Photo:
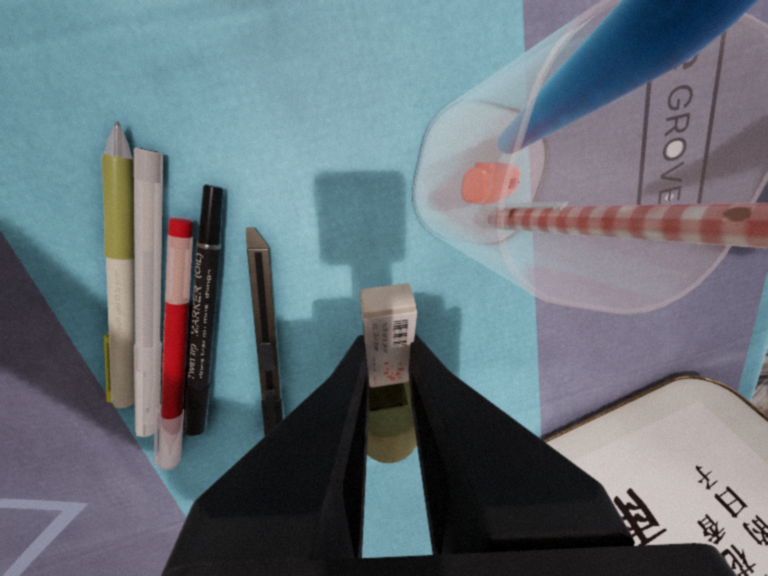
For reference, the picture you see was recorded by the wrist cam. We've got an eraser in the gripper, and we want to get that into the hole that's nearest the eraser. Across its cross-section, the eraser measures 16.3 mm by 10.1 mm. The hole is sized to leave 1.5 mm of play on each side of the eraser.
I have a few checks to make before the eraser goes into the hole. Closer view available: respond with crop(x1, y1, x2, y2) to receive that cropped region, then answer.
crop(280, 280, 490, 490)
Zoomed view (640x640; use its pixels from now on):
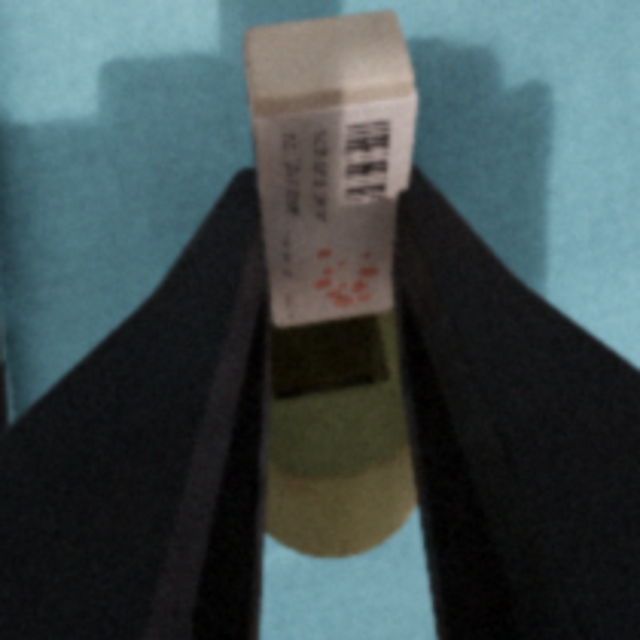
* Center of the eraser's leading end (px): [329, 289]
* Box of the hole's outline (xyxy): [257, 301, 391, 402]
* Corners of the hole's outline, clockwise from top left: [257, 321], [374, 301], [391, 380], [268, 402]
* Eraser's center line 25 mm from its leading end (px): [328, 192]
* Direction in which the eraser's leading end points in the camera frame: [0.01, 0.66, 0.75]
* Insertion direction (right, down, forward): [0.04, 0.66, 0.75]
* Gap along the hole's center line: 26.8 mm
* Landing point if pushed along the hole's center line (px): [333, 367]

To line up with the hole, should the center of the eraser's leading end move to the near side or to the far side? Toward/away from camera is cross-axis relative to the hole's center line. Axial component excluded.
Far side

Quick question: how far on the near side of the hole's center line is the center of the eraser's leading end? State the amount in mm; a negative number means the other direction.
2.8

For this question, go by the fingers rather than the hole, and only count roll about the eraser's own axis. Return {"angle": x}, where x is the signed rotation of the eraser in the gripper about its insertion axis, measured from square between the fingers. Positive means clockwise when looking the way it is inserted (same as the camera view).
{"angle": -7.0}

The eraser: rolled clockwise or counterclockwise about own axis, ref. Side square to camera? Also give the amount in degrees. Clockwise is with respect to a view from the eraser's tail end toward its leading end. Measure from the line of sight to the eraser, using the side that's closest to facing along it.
9.1° counterclockwise

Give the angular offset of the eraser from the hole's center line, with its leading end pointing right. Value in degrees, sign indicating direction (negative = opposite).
-1.3
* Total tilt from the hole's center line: 1.3°
